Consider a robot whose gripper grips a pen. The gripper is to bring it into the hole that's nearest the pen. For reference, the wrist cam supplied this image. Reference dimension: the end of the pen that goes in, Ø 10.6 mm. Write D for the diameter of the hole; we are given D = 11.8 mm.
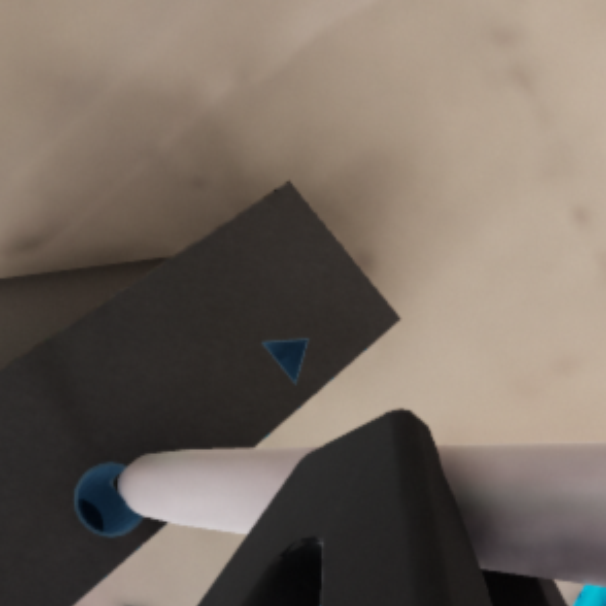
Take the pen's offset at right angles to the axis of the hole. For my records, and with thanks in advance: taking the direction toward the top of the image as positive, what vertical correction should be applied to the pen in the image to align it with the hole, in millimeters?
-2.5 mm
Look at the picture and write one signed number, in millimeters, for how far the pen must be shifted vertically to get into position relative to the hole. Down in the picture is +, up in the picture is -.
+2.5 mm
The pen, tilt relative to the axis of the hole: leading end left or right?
left
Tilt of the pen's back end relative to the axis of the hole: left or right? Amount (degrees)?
right, 7°
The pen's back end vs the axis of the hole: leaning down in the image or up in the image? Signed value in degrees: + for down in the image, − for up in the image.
13
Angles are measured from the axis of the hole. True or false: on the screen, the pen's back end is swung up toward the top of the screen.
False
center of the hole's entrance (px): (111,499)
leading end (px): (112,482)
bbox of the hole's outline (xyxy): [77, 465, 144, 533]
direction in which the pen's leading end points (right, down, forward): [-0.52, 0.10, 0.85]
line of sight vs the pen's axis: 21°
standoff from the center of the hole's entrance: 1.8 mm
